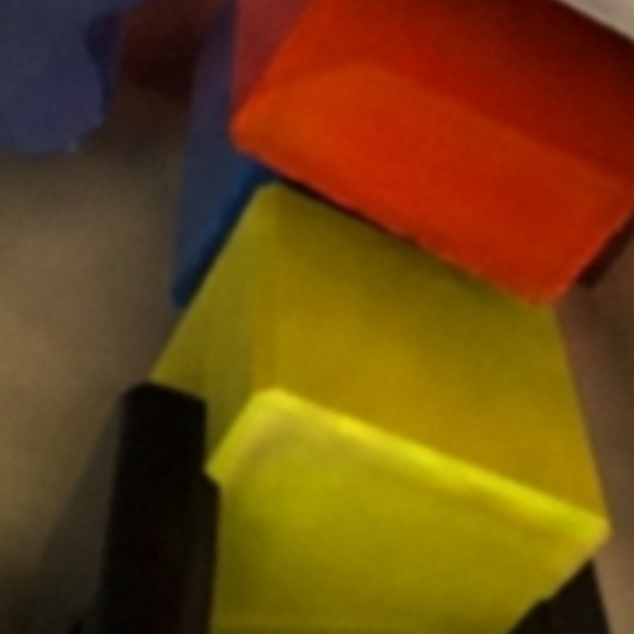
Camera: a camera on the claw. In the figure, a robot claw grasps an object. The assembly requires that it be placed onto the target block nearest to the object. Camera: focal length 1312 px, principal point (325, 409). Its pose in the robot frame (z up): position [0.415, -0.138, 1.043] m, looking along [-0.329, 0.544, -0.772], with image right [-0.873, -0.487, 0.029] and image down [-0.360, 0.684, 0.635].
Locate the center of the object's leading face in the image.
(337, 362)

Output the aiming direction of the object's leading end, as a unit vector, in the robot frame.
[0.01, -0.03, -1.00]

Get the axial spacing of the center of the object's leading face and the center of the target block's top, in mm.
14 mm

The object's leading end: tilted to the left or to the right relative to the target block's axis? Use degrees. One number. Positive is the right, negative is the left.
0.5

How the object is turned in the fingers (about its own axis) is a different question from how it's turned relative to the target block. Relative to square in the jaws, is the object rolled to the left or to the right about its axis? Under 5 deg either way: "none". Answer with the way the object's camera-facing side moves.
none

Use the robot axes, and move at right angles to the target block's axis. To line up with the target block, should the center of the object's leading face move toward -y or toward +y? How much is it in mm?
-y, 3 mm

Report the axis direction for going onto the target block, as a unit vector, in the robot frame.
[0.00, 0.00, -1.00]

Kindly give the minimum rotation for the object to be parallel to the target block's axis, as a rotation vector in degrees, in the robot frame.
[2, 1, 0]

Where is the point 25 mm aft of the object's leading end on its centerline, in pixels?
(346, 563)

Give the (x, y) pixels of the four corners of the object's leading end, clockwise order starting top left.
(264, 172), (564, 308), (395, 514), (123, 413)

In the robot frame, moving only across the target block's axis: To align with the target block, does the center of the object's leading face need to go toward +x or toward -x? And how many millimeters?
-x, 1 mm

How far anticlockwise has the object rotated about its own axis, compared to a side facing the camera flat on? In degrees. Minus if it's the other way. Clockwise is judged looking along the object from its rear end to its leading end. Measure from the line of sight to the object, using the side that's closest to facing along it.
-30.9

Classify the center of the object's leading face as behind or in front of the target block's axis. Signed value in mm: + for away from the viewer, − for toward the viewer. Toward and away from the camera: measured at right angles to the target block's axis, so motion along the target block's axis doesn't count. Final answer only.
2

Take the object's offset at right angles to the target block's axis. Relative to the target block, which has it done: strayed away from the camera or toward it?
away

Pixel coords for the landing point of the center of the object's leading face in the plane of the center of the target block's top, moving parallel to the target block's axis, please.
(332, 278)

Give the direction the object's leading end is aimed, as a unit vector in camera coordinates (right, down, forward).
[-0.02, -0.66, 0.75]

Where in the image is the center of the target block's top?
(359, 257)
